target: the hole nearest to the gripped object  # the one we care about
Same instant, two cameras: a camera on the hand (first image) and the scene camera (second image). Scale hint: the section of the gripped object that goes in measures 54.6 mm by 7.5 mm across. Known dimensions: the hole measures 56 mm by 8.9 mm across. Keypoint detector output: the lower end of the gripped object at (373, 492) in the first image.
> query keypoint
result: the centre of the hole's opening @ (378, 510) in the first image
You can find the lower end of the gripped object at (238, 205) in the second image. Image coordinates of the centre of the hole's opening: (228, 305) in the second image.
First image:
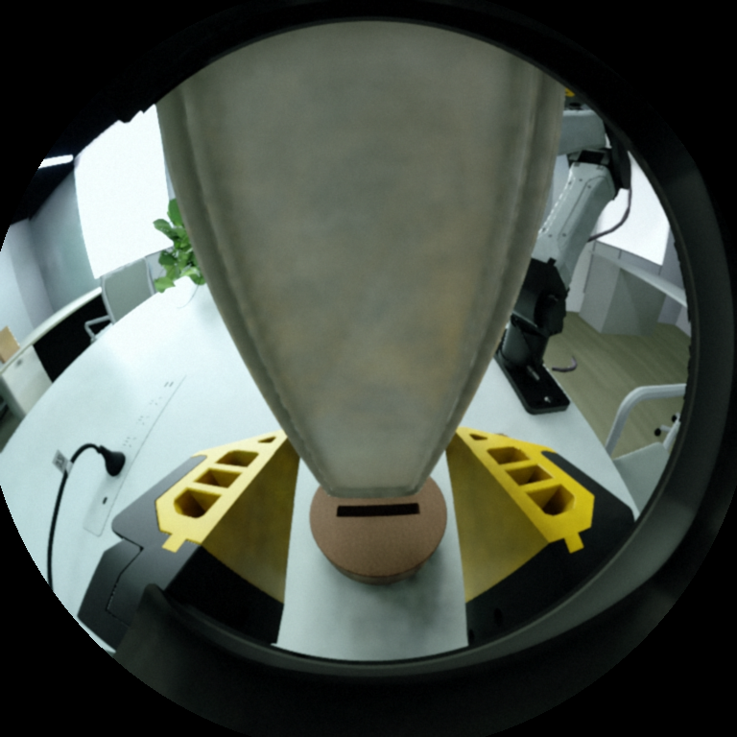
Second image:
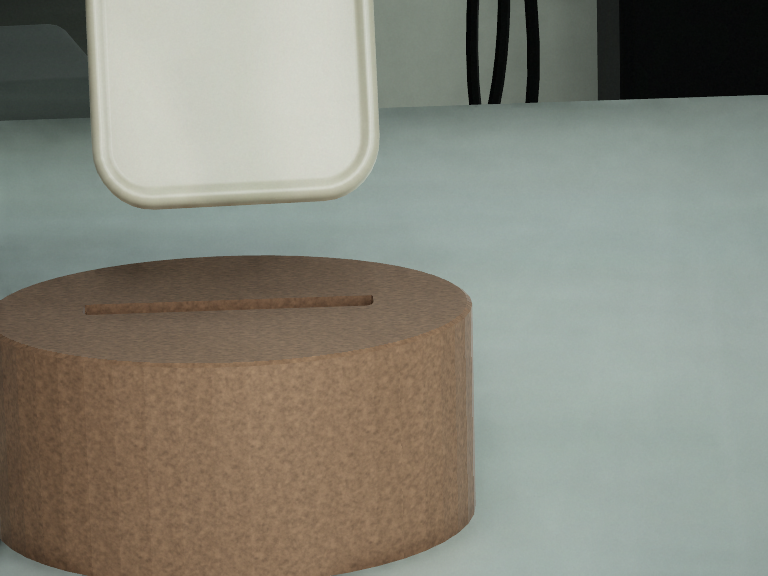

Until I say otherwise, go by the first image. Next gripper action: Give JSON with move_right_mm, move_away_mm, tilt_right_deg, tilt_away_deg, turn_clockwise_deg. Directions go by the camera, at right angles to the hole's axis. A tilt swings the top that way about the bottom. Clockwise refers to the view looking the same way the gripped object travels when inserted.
{"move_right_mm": 2.5, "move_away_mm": -3.9, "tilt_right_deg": -1, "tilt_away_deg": 14, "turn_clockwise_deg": 0}
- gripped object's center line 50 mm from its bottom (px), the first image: (372, 467)
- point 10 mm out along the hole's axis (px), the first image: (378, 504)
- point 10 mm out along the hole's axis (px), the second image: (226, 254)
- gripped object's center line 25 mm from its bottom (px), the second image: (232, 73)
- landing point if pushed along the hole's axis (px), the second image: (241, 309)
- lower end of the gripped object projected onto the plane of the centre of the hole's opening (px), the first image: (374, 505)
